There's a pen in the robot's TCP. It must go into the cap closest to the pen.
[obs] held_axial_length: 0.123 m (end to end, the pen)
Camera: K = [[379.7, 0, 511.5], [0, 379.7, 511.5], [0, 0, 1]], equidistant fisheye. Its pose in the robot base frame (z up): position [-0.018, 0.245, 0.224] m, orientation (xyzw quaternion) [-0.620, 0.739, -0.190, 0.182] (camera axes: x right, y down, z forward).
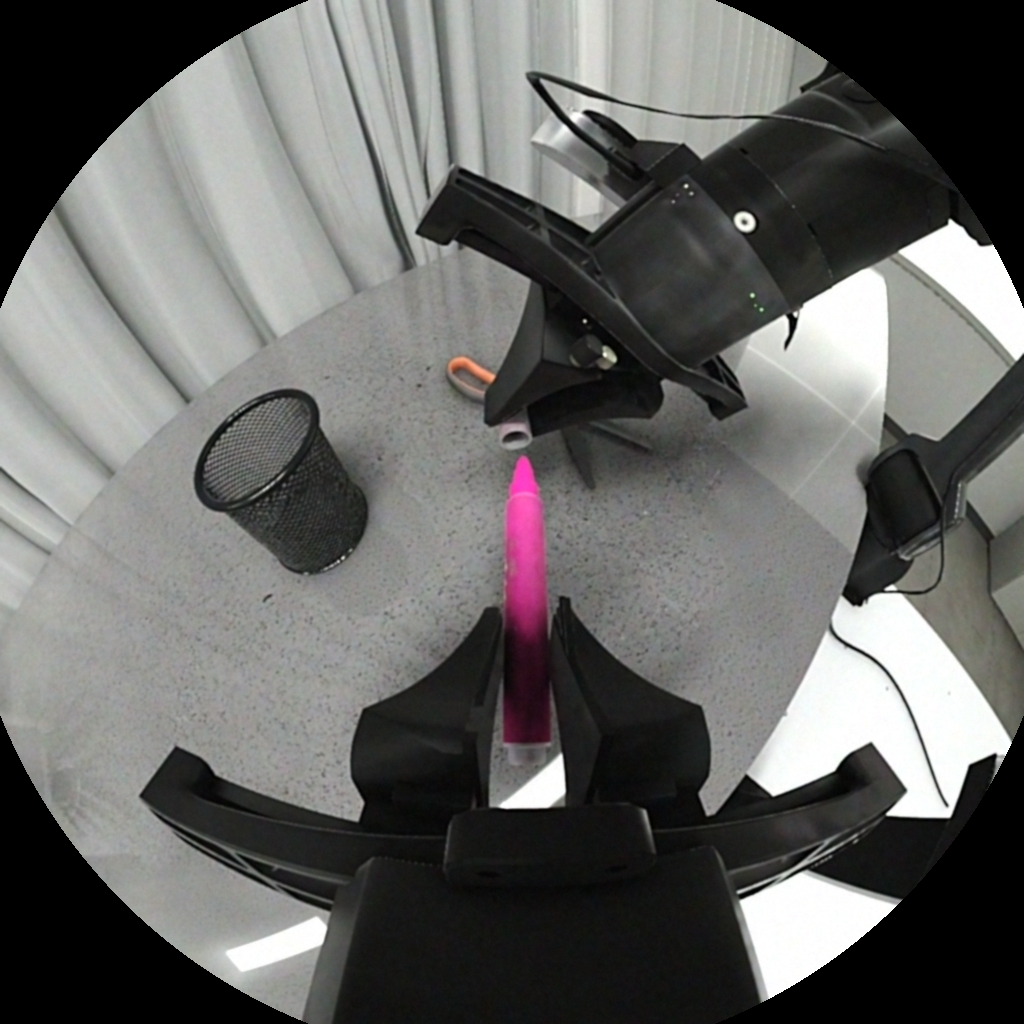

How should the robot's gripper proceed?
Tilt the pen's tail end 6° right and 6° away from the camera, pivoting on its leading end. Shift the pen 2.2 mm left. Then guide it straight in.
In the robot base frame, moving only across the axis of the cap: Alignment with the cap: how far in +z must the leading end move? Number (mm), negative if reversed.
0.1
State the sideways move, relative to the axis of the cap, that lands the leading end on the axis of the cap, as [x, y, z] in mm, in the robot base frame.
[0.1, 2.2, 0.1]
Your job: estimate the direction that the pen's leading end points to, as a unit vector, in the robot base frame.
[0.98, -0.17, -0.06]
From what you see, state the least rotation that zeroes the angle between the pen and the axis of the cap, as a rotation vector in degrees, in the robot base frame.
[-1, -6, 7]
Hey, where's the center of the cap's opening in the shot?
[515, 439]
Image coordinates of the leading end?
[523, 457]
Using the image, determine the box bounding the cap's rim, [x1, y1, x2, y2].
[502, 430, 528, 448]
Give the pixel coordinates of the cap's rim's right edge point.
[529, 437]
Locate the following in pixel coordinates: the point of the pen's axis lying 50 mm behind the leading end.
[525, 558]
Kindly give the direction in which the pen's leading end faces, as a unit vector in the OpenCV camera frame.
[0.00, -0.83, 0.56]
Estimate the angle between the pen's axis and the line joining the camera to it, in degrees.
48°
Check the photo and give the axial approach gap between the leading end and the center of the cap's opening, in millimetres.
10.4 mm
